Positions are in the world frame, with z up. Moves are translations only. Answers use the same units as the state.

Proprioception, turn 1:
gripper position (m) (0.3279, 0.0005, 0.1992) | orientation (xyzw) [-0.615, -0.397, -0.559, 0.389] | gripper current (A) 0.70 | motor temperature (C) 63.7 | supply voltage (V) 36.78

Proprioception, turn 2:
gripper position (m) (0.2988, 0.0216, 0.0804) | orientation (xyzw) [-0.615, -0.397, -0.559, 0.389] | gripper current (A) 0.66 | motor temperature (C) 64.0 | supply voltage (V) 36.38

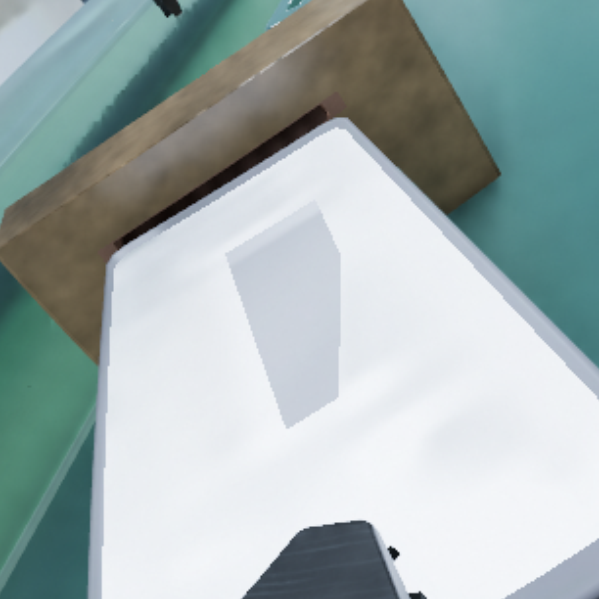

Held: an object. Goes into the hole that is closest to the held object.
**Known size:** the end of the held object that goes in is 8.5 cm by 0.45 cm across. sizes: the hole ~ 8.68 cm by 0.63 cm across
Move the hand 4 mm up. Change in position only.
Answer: (0.0000, 0.0000, 0.0040)
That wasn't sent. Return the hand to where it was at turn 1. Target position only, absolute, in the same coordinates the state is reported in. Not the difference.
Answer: (0.3279, 0.0005, 0.1992)
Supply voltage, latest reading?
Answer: 36.38 V
